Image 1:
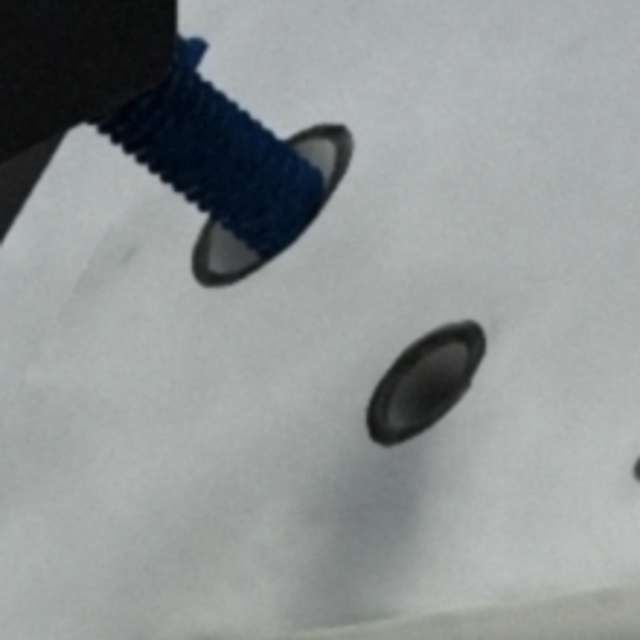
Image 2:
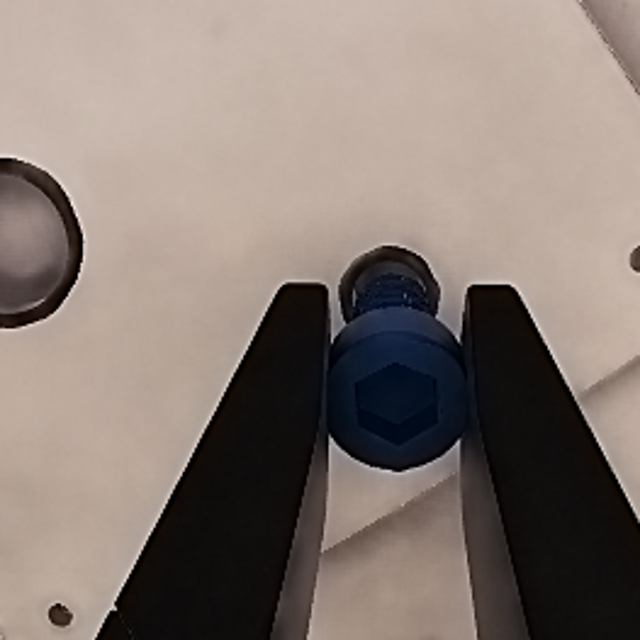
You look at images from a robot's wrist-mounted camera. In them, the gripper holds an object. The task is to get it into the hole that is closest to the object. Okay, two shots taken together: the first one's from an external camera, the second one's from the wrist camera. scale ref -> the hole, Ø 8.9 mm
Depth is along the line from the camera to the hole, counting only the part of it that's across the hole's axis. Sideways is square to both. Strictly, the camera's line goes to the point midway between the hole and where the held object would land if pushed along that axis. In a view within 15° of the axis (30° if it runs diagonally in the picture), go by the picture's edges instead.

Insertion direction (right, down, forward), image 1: [0.66, 0.63, 0.40]
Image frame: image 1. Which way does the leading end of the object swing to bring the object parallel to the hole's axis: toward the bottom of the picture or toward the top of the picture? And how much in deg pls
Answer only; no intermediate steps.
5 deg down
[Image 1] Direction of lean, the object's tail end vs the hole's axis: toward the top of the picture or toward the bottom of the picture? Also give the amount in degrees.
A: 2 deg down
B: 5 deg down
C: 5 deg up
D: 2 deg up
B
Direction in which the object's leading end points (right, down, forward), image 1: [0.72, 0.56, 0.41]
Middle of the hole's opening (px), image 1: [424, 381]
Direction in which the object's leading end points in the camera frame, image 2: [0.03, -0.11, 0.99]
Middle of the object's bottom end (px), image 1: [291, 214]
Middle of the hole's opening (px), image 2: [389, 297]
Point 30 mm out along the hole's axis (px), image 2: [391, 354]
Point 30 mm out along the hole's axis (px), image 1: [172, 141]
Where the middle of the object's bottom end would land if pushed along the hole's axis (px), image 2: [390, 279]
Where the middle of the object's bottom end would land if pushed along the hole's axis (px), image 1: [443, 361]
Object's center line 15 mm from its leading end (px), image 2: [394, 355]
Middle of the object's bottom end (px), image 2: [392, 309]
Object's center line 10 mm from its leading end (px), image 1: [196, 140]
